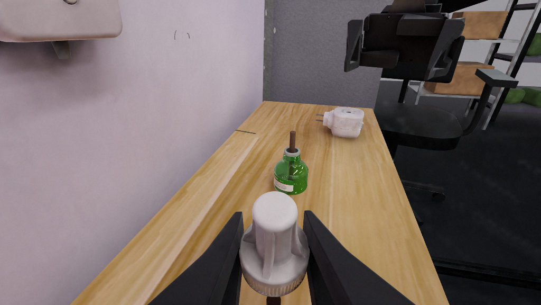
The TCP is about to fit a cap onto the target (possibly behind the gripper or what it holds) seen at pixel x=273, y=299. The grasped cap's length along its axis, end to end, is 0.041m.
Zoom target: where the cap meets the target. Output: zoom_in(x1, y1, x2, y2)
zoom_in(200, 175, 330, 305)
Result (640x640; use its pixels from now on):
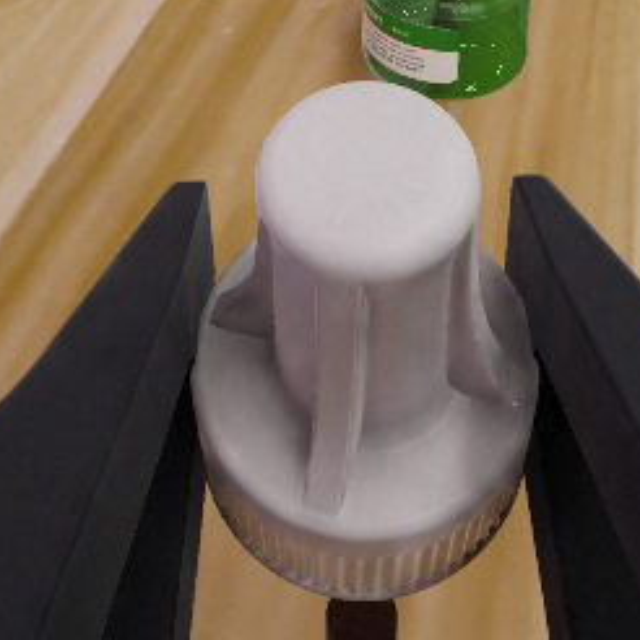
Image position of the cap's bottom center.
(363, 418)
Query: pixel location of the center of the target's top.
(362, 612)
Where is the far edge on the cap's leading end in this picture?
(365, 267)
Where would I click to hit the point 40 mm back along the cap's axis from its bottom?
(367, 173)
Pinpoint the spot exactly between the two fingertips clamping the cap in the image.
(360, 228)
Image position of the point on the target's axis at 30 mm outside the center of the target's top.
(364, 409)
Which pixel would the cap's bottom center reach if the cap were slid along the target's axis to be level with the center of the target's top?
(361, 594)
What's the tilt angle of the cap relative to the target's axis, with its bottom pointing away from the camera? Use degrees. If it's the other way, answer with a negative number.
+15.7
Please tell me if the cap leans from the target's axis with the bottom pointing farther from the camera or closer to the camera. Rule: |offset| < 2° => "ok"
farther
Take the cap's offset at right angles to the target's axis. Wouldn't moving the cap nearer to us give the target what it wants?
Yes
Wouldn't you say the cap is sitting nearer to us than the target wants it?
No
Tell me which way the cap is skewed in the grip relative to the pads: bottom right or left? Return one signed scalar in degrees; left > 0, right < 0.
+0.1
